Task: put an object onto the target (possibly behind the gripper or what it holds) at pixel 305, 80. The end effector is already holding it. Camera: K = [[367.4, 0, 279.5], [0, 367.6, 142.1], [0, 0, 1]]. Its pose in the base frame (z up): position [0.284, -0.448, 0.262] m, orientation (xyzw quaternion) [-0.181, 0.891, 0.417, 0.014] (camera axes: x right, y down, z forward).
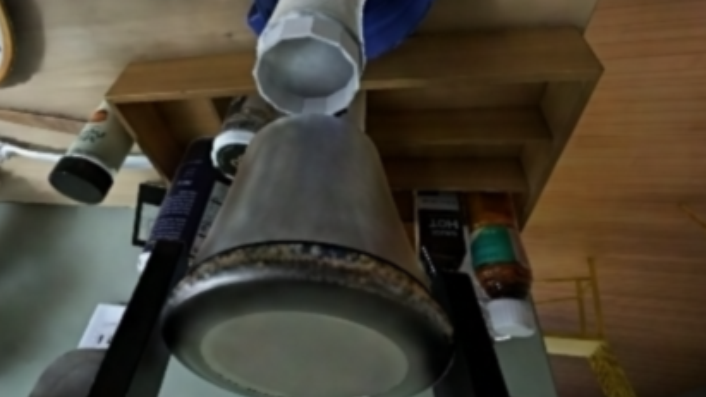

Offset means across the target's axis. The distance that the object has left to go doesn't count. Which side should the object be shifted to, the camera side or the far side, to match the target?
The camera side, 7 mm.
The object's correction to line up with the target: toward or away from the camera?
Toward
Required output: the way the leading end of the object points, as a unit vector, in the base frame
[0.01, 0.20, -0.98]
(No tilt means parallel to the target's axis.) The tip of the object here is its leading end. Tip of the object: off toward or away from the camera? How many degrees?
Away, 11°
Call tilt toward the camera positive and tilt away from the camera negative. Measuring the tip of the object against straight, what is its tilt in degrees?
-11°
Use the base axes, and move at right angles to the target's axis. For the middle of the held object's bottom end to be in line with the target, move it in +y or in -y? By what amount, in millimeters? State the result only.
5 mm -y
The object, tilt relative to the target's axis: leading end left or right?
Left
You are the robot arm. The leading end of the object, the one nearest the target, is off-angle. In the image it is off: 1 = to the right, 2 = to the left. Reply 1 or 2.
2
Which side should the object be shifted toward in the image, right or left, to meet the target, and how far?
Left, 8 mm
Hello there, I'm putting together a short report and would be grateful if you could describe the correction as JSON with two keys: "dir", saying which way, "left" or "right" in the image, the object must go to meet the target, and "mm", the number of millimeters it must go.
{"dir": "left", "mm": 8}
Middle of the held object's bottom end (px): (310, 169)
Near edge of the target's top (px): (312, 33)
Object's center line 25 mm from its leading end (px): (308, 225)
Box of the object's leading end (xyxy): [243, 112, 380, 215]
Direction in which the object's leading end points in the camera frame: [0.10, -0.61, 0.79]
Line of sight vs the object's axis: 42°
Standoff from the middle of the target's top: 40 mm
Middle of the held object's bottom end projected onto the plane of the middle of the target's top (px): (322, 96)
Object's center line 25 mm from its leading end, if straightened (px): (301, 233)
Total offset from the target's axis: 11 mm
